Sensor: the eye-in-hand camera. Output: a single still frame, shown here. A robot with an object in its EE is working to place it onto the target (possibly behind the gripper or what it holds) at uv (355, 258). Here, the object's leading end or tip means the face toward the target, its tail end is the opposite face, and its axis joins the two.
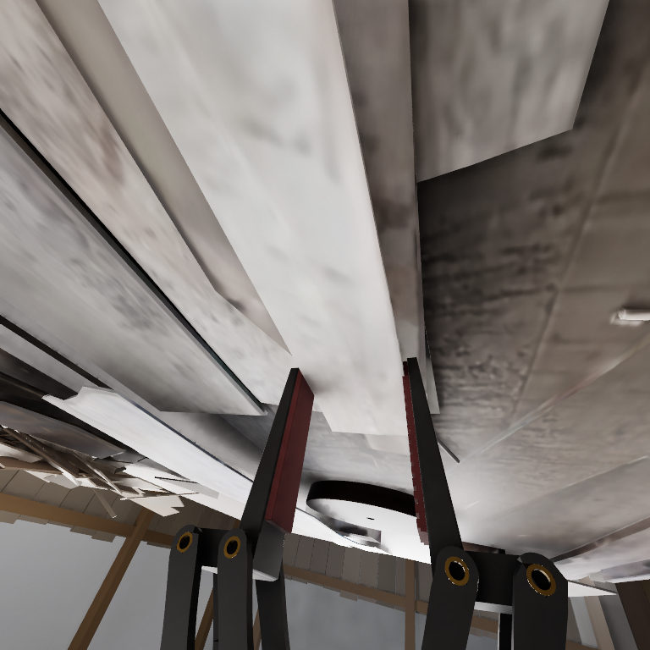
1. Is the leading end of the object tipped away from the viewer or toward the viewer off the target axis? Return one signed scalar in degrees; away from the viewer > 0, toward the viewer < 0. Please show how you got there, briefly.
If it were straight, the object would be seen about 46° from end-on
It's seen about 45° from end-on
Its tail end leans 46 - 45 = 1° toward the viewer, so its leading end points away from the viewer
Final answer: 1
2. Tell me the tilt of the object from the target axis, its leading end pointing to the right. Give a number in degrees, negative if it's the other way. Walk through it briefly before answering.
Leading end at (325, 305)
10 mm back along its center line: (319, 322)
If it were straight, that would be at (320, 323)
The difference has a component of 0.6 px to the left
At about 2.64 px/mm, that's 0.6 / 2.64 = 0.2 mm
Its tail end leans asin(0.2 / 10) = 1° that way, so its leading end points to the right
Final answer: 1
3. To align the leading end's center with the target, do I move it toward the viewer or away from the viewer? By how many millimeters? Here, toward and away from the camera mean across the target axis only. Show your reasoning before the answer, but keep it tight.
Leading end at (325, 305), target at (355, 258)
Gap along the axis ≈ 22.2 mm
Pushed straight on, it lands at (335, 271)
Its miss has a component of 17.0 px away from the viewer
Scale that way ≈ 1.85 px/mm
Offset = 17.0 / 1.85 = 9.2 mm
Final answer: 9.2 mm toward
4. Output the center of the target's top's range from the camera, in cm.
12.5 cm
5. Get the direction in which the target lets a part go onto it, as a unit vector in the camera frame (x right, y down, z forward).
[0.20, -0.74, 0.64]
